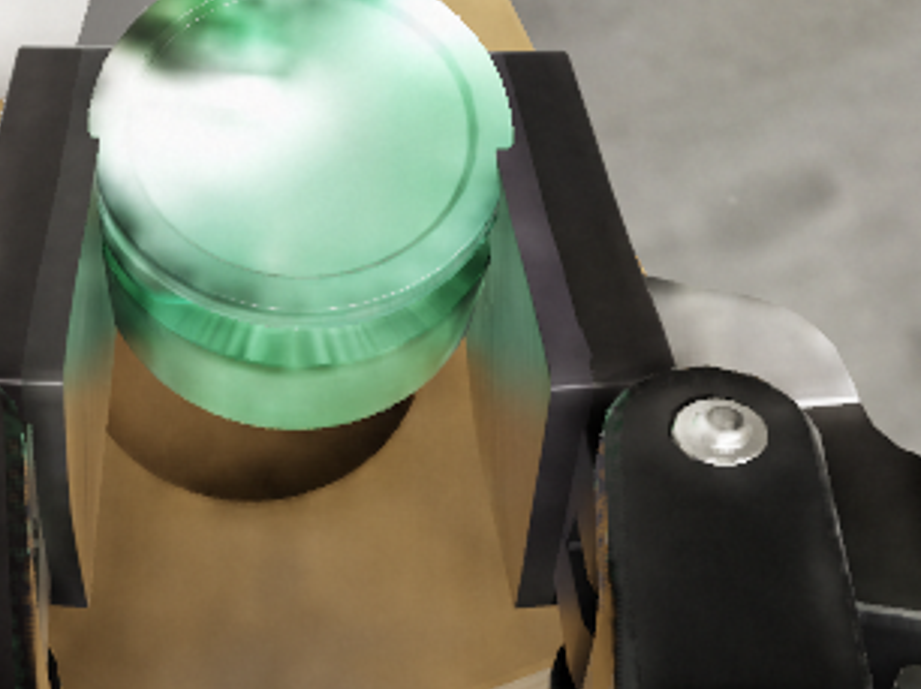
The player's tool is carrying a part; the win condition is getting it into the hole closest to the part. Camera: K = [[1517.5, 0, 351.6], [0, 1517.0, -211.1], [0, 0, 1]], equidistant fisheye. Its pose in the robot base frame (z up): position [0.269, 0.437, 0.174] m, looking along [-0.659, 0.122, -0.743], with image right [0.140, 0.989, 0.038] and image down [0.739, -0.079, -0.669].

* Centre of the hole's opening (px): (249, 335)
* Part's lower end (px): (291, 252)
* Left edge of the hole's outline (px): (75, 335)
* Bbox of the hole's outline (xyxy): [75, 182, 424, 501]
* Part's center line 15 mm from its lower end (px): (295, 156)
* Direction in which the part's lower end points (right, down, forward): [-0.05, 0.70, 0.71]
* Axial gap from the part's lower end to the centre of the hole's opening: 24.6 mm
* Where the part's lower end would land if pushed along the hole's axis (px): (290, 359)

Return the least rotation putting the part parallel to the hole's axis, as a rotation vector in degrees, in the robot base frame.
[1, 3, 0]

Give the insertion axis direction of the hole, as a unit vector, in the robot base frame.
[0.00, 0.00, -1.00]

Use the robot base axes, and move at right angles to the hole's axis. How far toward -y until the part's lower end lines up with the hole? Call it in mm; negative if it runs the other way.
3.5

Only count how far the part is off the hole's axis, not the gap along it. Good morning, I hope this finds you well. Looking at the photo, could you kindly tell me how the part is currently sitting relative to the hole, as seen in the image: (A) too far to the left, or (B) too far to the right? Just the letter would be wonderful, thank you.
B

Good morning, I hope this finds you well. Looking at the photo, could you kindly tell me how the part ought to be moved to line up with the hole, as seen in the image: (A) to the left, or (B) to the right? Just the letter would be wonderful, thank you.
A

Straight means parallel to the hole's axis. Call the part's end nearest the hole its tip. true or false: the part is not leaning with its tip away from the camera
true

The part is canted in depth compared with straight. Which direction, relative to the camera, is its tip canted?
Toward the camera

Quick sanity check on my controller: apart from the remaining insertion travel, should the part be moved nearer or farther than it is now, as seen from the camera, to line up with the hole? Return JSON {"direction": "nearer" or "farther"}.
{"direction": "farther"}
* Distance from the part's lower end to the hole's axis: 4.6 mm
